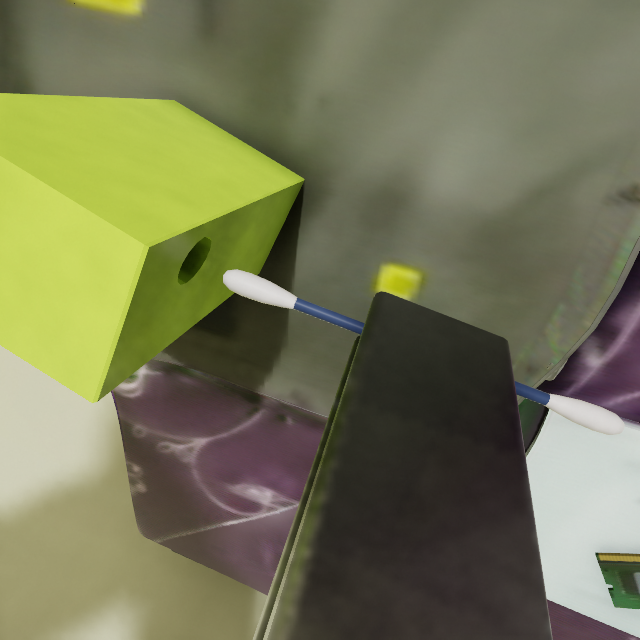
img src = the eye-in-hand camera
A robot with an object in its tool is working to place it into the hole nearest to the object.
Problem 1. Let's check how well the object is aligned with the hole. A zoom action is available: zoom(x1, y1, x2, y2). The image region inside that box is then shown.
zoom(130, 160, 380, 410)
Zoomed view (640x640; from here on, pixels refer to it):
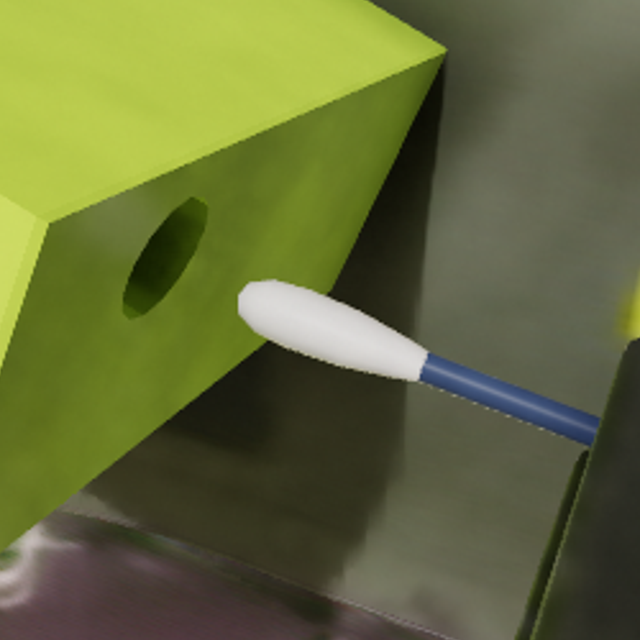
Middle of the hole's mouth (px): (166, 258)
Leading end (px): (237, 295)
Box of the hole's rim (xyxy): [122, 196, 207, 318]
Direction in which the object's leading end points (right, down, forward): [-0.93, -0.36, 0.03]
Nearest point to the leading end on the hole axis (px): (218, 289)
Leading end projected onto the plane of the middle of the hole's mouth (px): (189, 265)
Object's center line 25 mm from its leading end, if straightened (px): (521, 470)

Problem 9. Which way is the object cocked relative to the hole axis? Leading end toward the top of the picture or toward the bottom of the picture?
Down

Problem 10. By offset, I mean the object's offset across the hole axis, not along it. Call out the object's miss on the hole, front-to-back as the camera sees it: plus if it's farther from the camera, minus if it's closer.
+5.5 mm

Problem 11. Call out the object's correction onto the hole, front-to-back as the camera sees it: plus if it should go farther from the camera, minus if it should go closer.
-5.5 mm
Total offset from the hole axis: 5.5 mm
